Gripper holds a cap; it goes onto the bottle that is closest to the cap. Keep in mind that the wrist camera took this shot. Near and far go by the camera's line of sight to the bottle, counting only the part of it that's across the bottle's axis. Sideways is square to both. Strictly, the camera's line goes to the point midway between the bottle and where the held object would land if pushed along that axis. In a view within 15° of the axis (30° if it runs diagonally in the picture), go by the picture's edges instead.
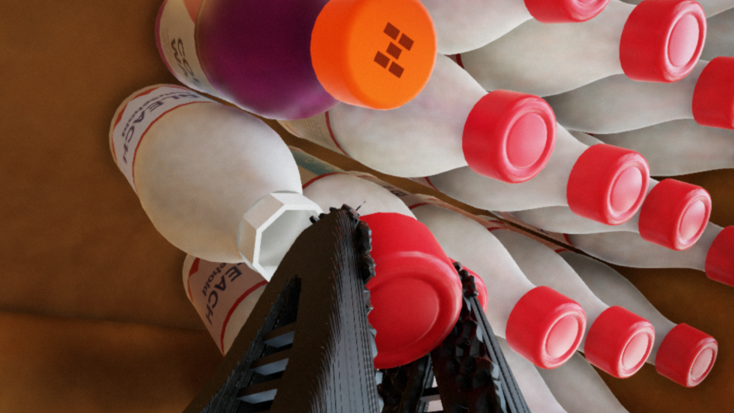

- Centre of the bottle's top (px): (295, 246)
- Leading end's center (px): (374, 272)
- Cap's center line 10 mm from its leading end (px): (388, 302)
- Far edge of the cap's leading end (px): (414, 306)
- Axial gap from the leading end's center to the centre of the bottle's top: 31.1 mm
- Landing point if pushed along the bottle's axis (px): (310, 226)
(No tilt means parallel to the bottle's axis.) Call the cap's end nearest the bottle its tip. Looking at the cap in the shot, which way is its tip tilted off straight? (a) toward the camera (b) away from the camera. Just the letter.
b
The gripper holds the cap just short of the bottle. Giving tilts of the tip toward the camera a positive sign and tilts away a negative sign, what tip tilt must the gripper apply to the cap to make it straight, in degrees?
+3°
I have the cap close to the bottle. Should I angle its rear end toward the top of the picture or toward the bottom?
Top
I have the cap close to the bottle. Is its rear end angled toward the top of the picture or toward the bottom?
Bottom
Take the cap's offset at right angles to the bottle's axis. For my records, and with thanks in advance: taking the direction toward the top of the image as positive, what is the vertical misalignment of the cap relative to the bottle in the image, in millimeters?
+6.3 mm
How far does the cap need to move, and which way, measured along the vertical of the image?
6.3 mm toward the bottom
